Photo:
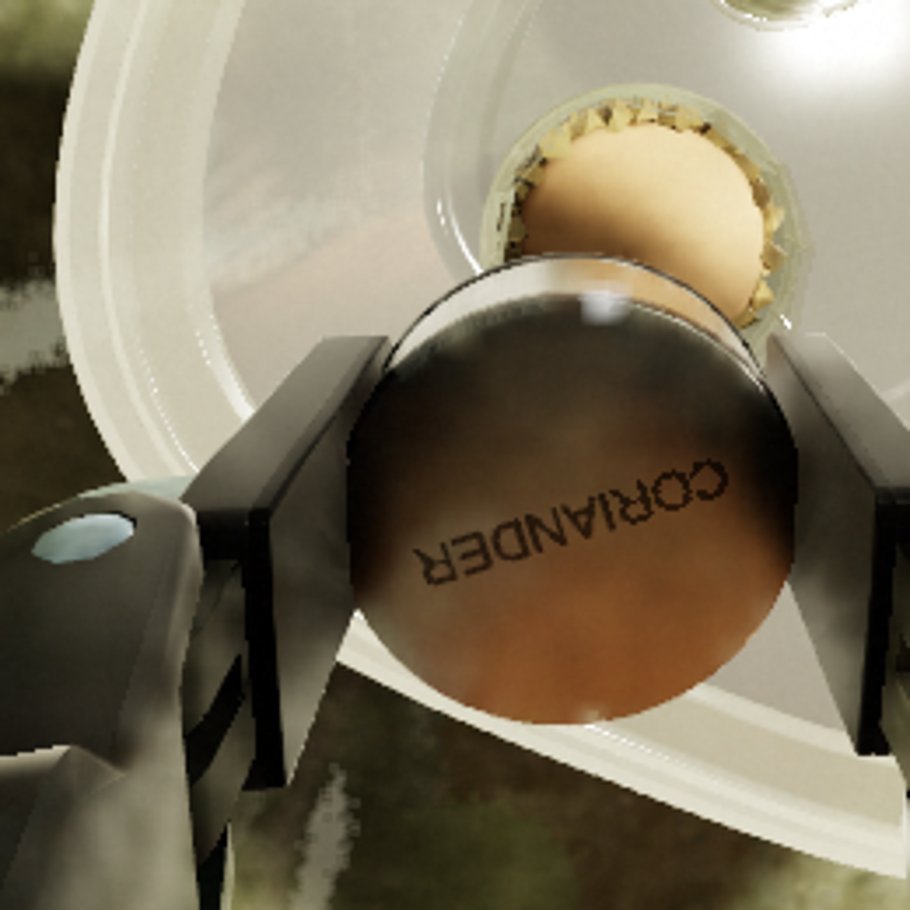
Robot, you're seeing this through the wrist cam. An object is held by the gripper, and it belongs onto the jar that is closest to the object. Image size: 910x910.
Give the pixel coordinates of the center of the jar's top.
(649, 261)

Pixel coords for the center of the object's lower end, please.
(572, 451)

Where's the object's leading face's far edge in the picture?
(600, 636)

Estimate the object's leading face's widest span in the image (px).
413

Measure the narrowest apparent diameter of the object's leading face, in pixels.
386

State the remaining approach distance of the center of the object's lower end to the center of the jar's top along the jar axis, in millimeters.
Unclear from nearly end-on: probably 0 to 10 mm. A side view would settle it.

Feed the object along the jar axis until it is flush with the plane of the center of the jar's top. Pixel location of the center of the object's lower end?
(573, 436)

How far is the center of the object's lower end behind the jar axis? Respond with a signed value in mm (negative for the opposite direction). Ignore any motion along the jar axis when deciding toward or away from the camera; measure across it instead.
18.7
